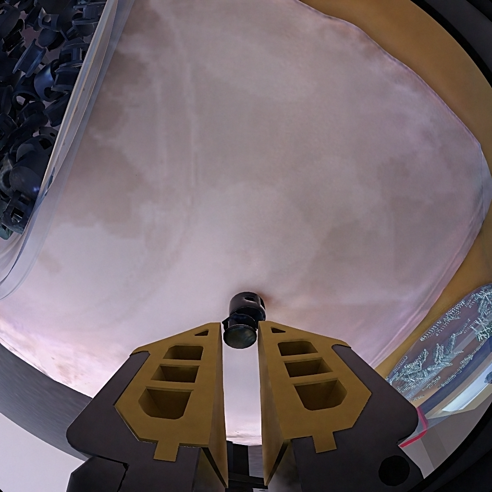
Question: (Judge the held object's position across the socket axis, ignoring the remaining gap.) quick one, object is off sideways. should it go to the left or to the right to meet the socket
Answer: to the right
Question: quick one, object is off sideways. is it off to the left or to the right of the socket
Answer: to the left
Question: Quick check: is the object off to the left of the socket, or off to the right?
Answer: It's off to the left.
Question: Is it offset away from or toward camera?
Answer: Toward
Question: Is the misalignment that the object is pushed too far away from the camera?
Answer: No
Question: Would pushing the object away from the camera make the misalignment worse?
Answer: No
